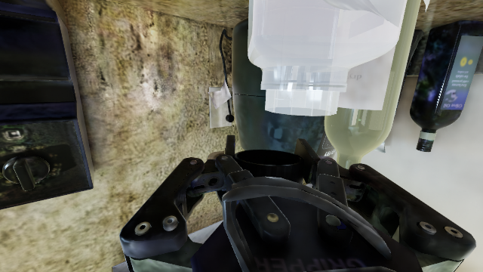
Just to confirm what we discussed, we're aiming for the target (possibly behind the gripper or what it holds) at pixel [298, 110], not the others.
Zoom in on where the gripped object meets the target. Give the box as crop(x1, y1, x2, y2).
crop(200, 50, 390, 240)
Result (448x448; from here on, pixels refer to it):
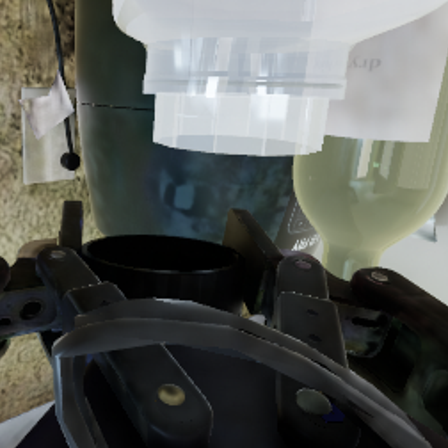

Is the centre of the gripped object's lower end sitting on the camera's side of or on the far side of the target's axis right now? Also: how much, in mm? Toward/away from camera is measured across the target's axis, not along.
Hard to tell from this view: somewhere between 14.0 mm to the camera's side and 3.0 mm to the far side. I'd look again from closer, or from another side.

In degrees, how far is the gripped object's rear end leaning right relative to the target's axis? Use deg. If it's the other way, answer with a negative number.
1

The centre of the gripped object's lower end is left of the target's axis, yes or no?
Yes

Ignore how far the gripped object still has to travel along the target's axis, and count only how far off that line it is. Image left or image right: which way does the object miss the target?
Image left

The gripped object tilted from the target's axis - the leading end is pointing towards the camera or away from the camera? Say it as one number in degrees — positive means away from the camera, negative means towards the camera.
7

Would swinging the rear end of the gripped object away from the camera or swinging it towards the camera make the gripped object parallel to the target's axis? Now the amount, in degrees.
Away, 7 degrees

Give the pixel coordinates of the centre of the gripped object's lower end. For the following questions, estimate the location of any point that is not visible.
(161, 250)

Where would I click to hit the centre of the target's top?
(232, 143)

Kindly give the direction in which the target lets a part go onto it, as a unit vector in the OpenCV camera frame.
[0.02, -0.97, -0.26]

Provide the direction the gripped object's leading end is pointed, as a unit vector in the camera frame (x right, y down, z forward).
[0.03, -0.99, -0.13]

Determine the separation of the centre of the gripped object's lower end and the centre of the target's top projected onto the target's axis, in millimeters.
37.5 mm

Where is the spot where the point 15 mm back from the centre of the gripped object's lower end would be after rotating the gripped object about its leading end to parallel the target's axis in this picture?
(158, 290)

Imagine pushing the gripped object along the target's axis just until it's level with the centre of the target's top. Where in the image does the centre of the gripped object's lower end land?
(168, 139)
